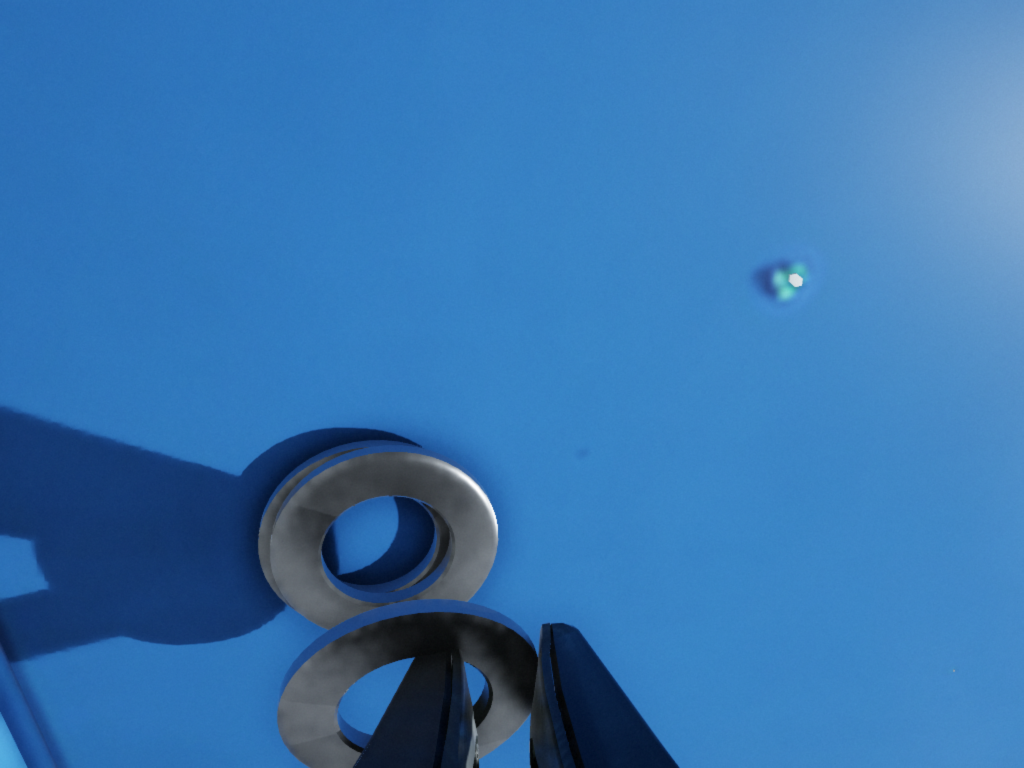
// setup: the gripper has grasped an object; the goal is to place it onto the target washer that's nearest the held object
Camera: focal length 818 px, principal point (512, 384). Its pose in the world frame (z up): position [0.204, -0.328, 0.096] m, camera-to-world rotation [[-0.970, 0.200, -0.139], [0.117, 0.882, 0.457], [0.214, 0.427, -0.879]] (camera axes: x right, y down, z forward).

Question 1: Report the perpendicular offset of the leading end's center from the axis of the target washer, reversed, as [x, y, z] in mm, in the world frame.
[0.2, -6.0, 0.0]
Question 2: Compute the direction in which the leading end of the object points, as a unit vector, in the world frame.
[-0.01, -0.13, -0.99]
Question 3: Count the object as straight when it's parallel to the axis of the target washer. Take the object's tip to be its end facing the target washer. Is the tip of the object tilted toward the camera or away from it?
toward
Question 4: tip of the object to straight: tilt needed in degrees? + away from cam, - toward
+7°
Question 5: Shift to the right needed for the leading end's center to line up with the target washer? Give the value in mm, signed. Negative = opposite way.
-0.6
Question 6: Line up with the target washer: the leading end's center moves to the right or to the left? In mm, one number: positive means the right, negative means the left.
-0.6
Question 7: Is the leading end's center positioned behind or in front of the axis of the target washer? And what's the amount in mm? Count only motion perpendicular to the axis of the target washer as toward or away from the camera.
5.9 mm behind
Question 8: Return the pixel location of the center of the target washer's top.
(388, 553)
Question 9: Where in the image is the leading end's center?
(412, 688)
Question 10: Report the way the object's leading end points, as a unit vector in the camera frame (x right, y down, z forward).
[-0.22, -0.54, 0.81]
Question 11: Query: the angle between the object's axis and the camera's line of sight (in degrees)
53
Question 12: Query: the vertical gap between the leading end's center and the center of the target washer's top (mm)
18.2
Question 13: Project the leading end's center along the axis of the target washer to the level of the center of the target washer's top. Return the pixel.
(397, 587)
